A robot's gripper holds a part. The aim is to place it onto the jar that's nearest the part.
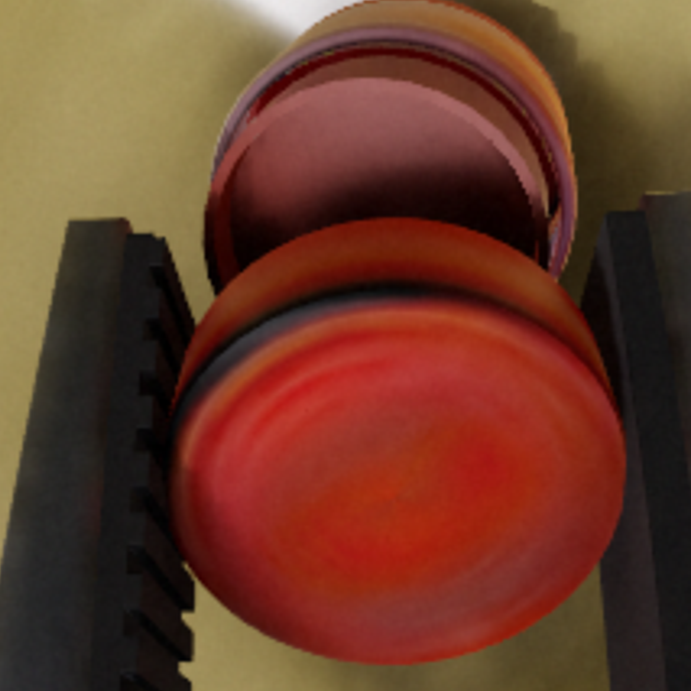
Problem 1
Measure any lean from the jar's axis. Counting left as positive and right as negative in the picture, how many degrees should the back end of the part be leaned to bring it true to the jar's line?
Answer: 8°
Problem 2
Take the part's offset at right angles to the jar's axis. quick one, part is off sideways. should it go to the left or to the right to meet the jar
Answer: to the left
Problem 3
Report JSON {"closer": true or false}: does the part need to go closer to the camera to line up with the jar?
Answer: {"closer": true}
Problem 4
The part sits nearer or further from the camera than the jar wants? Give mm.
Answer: Further, 10.9 mm.
